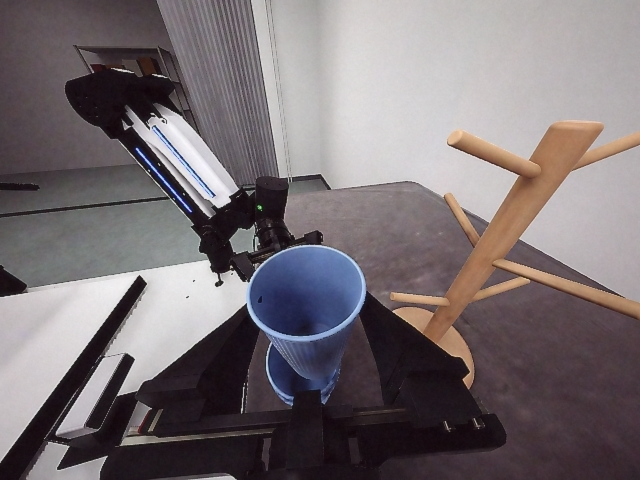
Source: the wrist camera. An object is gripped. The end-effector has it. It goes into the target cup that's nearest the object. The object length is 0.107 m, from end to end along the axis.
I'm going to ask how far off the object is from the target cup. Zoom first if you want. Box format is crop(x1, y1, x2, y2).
crop(210, 250, 400, 440)
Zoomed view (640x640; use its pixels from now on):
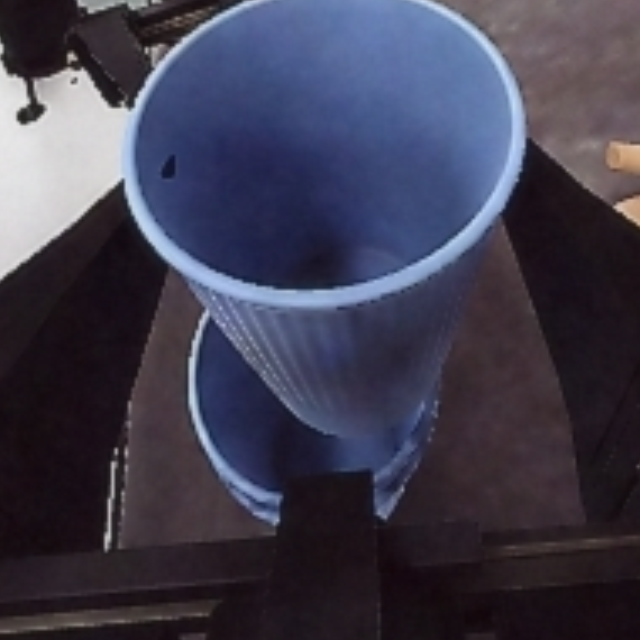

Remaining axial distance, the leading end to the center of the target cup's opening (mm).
Can't tell exactly at this size: roughly 5 to 30 mm. A closer look would help.

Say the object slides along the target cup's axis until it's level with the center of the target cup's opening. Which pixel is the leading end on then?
(357, 351)

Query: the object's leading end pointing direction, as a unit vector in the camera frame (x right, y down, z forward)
[0.05, 0.80, 0.60]

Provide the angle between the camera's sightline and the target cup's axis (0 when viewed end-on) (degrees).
22

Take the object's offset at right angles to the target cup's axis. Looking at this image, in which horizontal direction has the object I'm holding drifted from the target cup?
To the right.

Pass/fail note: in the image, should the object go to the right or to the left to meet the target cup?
To the left

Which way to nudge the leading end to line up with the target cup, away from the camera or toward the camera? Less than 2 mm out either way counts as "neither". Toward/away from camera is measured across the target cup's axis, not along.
away

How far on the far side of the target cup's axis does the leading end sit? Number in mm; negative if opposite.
-4.2

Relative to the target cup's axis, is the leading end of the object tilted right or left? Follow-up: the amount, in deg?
1° right

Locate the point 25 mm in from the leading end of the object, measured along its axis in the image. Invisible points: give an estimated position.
(350, 292)

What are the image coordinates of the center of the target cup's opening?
(316, 346)

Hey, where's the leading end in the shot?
(355, 331)
